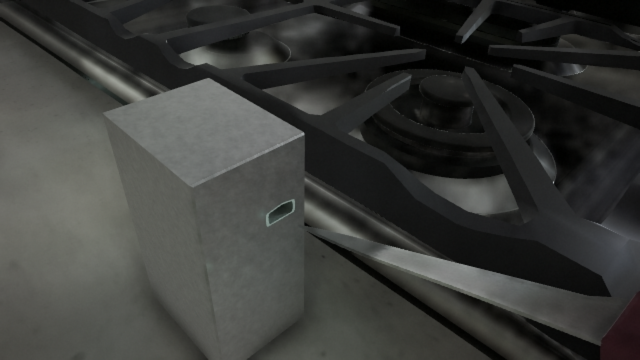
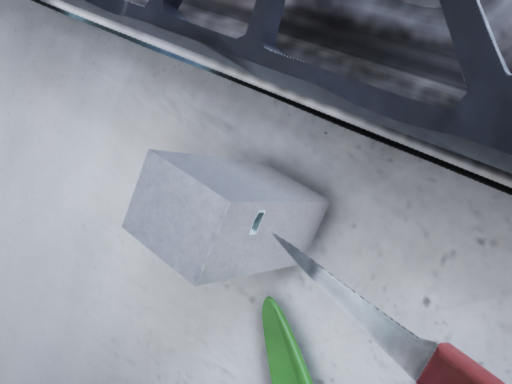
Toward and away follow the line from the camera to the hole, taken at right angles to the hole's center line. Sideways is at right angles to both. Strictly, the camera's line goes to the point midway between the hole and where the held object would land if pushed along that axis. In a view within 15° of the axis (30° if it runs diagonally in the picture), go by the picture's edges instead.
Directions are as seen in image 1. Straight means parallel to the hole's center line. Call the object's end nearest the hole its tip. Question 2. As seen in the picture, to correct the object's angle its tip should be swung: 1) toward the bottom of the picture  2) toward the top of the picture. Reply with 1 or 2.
2
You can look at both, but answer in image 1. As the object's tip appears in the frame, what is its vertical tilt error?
Tip tilted down
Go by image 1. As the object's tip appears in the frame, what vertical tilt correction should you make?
Tip tilted up
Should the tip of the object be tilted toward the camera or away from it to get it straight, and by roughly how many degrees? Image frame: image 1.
Toward the camera, 16°
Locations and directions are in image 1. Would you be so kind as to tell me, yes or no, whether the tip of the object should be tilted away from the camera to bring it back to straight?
No
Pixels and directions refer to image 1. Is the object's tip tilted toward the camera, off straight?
No.
